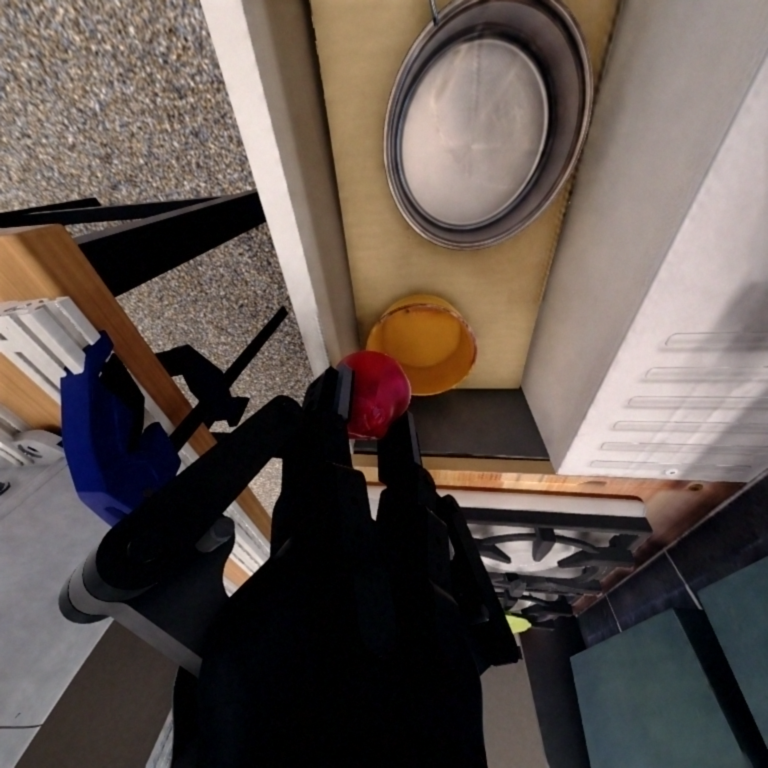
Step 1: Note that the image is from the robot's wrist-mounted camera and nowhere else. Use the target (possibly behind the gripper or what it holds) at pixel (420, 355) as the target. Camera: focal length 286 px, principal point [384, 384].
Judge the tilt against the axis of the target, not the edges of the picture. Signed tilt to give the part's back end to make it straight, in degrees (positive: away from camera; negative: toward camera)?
+5°
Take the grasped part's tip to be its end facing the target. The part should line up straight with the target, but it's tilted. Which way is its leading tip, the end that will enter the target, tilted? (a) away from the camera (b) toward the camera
a
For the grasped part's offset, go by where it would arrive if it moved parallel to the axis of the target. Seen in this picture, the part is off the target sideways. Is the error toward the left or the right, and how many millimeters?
Toward the left, 31.0 mm
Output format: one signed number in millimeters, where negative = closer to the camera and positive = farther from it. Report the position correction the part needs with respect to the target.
13.2
